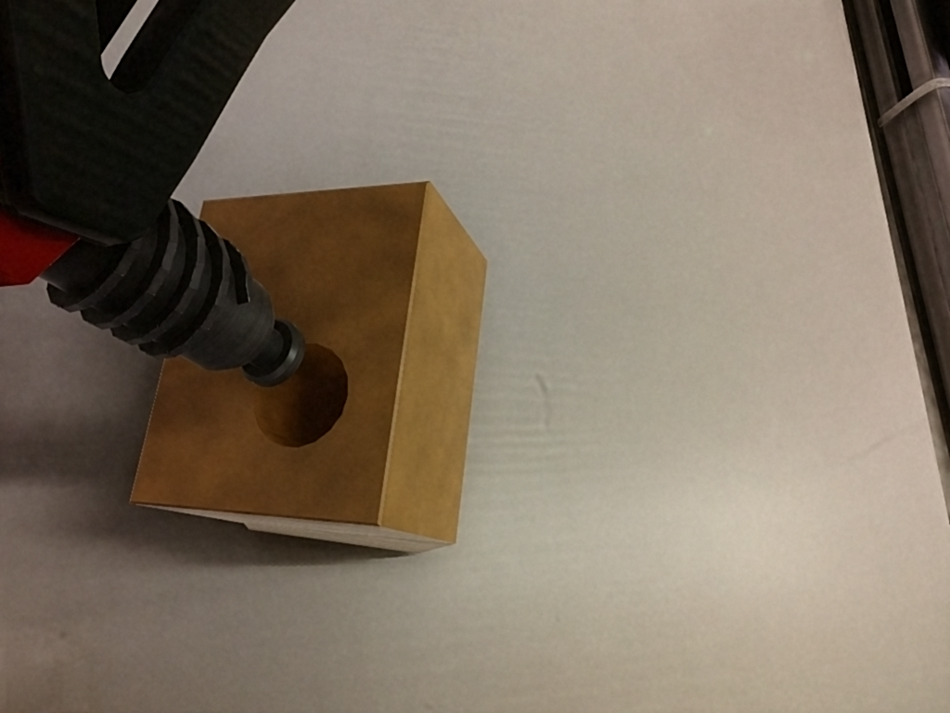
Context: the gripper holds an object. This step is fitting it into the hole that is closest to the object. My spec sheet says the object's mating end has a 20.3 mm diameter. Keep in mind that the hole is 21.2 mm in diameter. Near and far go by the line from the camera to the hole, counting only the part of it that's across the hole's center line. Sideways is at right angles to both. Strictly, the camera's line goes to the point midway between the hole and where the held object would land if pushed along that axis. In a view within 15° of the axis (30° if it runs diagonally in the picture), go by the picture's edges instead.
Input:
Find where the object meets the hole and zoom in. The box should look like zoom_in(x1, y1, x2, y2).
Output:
zoom_in(0, 120, 500, 620)
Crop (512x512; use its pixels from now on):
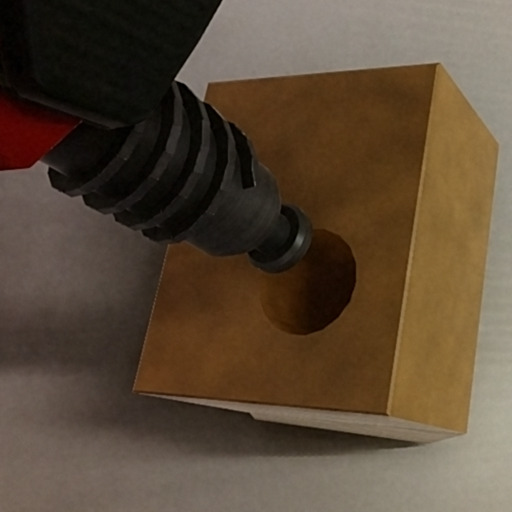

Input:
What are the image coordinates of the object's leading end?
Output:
(285, 242)

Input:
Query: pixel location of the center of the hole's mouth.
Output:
(307, 280)

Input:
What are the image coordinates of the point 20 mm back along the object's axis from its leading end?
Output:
(202, 187)

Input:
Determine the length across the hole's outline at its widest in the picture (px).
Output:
111

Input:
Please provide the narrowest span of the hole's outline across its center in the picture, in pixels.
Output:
90

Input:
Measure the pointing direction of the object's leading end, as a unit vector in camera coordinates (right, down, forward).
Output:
[0.37, 0.40, 0.84]

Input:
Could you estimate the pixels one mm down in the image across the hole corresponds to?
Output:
5.3

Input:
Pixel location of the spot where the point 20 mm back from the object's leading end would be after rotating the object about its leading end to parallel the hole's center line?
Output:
(206, 199)

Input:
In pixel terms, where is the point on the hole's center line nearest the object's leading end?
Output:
(253, 254)

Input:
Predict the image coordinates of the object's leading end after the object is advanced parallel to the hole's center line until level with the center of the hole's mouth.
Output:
(335, 270)

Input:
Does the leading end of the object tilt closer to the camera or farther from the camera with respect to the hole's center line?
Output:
closer

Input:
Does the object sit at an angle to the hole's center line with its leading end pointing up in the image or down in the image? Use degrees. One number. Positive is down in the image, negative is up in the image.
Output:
3.5

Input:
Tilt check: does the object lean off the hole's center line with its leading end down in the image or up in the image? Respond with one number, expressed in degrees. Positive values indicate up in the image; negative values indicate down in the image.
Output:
-3.5

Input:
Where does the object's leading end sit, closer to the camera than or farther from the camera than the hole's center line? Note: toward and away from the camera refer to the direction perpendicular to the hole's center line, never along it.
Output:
closer

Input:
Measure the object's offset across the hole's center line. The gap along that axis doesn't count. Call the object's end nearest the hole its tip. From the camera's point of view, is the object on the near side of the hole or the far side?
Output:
The near side.
